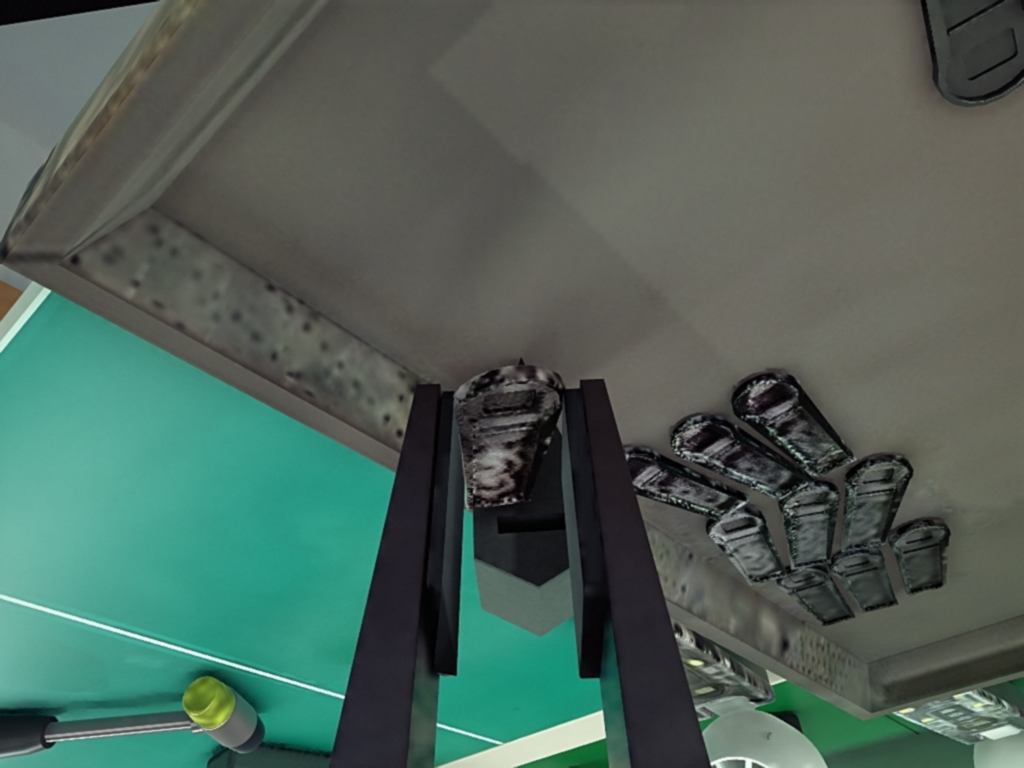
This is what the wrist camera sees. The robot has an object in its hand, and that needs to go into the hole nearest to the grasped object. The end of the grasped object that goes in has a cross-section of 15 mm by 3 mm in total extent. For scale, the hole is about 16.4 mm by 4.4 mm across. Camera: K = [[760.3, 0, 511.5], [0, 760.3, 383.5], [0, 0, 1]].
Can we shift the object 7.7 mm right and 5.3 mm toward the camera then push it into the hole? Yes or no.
No. Tilt the object's tail end 5 degrees left and 12 degrees away from the camera, pivoting on its leading end. Turn it 8 degrees clockwise, as seen from its tail end. Then make that move, and guide it straight in.
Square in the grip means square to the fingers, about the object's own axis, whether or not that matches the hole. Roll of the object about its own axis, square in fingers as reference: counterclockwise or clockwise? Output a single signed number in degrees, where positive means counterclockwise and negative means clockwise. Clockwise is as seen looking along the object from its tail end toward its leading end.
9
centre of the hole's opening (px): (534, 522)
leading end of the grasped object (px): (497, 499)
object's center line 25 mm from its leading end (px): (503, 453)
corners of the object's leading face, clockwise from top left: (464, 498), (528, 488), (530, 501), (466, 511)
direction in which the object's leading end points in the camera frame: [-0.06, 0.50, 0.87]
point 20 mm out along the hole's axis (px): (532, 470)
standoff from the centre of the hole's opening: 2.1 mm
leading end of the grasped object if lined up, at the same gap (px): (533, 517)
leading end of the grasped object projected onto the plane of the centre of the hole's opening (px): (498, 505)
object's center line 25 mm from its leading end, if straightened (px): (490, 430)
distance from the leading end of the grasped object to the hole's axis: 9.4 mm
